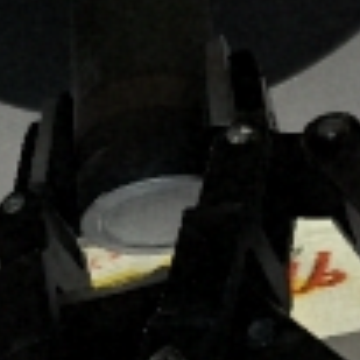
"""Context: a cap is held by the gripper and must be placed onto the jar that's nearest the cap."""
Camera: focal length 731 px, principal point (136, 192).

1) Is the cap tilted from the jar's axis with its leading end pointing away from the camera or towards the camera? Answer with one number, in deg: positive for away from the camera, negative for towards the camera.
-5

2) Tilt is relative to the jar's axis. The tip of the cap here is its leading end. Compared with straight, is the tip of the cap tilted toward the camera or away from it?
The tip is tilted 5° toward the camera.

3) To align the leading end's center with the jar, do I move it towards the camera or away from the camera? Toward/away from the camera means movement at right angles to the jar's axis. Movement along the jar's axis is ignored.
Towards

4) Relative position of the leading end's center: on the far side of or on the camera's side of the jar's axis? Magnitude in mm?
Far side, 2.3 mm

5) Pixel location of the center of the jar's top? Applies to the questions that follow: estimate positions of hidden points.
(154, 157)

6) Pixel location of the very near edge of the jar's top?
(149, 105)

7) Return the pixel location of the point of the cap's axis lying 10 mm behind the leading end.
(161, 210)

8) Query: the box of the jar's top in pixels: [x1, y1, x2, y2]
[74, 104, 232, 201]

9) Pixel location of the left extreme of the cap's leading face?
(77, 187)

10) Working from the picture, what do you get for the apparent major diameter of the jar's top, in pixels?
159 px

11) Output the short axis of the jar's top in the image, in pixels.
95 px

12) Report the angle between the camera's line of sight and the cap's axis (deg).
60°

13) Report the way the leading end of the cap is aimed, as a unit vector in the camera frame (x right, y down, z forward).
[-0.12, -0.87, 0.48]

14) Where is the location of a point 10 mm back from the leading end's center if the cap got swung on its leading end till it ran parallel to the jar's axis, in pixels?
(160, 209)

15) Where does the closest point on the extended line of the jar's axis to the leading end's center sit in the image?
(156, 170)

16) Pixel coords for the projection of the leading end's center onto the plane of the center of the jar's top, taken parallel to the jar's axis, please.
(155, 162)
